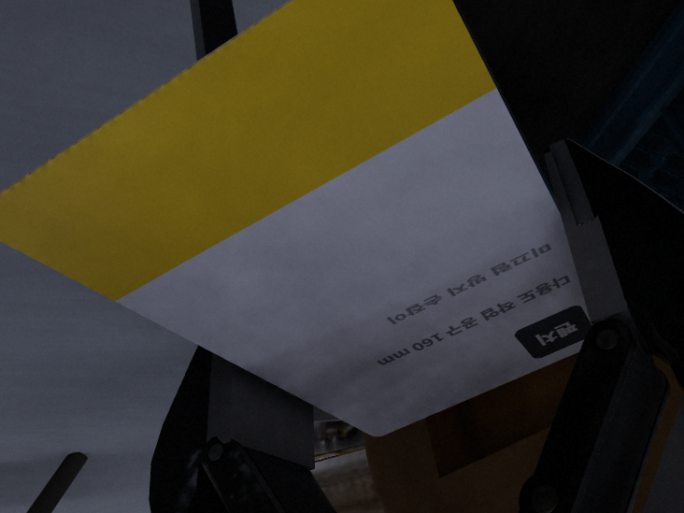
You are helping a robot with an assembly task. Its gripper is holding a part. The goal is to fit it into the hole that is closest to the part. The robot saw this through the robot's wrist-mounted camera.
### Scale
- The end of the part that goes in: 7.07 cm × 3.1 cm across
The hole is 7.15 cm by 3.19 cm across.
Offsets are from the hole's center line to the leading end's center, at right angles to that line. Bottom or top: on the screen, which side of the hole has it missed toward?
top
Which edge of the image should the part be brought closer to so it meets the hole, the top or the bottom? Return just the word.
bottom
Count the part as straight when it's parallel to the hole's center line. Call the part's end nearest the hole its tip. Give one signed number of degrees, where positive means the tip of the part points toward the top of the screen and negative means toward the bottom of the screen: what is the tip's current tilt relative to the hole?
-12
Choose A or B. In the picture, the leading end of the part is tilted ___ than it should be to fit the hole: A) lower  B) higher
A
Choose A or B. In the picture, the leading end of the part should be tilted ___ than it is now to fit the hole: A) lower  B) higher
B
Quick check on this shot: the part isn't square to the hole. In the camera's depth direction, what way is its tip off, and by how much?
Away from the camera, 2°
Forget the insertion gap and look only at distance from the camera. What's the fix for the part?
Move it toward the camera.
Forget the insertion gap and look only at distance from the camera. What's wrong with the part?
Too far from the camera.
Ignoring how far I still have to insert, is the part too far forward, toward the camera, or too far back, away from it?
It's too far back.
